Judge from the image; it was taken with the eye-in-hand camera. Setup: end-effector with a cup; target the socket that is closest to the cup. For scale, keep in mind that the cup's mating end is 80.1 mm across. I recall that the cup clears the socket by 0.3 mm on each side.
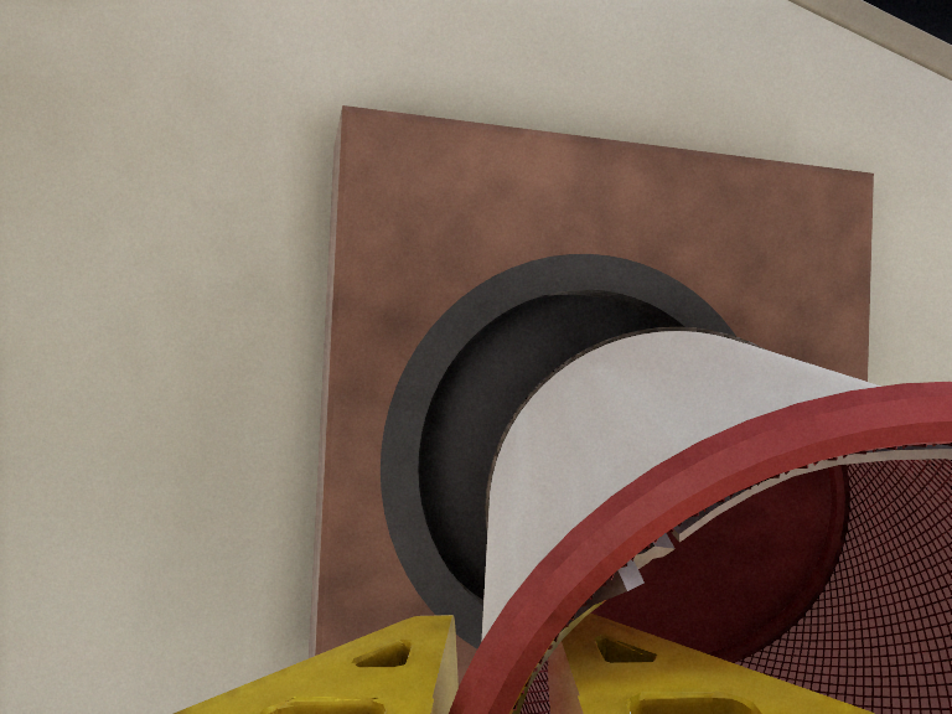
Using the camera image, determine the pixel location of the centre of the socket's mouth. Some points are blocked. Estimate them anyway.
[590, 463]
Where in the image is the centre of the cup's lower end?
[666, 506]
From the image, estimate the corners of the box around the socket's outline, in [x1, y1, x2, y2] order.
[419, 290, 743, 638]
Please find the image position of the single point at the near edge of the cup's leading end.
[498, 441]
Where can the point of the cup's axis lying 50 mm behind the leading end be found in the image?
[744, 618]
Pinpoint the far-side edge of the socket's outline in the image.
[736, 512]
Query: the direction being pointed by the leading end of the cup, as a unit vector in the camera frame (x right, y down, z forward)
[0.01, -0.16, 0.99]
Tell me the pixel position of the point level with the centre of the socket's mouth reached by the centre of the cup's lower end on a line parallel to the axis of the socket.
[641, 497]
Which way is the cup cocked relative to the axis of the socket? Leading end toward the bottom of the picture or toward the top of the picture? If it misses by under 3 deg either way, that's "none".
Up
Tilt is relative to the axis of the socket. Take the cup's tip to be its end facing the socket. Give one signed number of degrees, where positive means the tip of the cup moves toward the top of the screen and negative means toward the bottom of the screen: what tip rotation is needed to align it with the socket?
-14
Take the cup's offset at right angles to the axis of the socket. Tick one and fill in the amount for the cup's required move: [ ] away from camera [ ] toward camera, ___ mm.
Toward camera, 15 mm
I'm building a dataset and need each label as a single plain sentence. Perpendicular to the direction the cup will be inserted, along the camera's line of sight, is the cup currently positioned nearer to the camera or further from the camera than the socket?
It is positioned further from the camera.
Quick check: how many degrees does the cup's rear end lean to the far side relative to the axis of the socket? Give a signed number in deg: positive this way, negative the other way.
-10
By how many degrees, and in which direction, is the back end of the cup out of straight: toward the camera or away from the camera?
10°, toward the camera
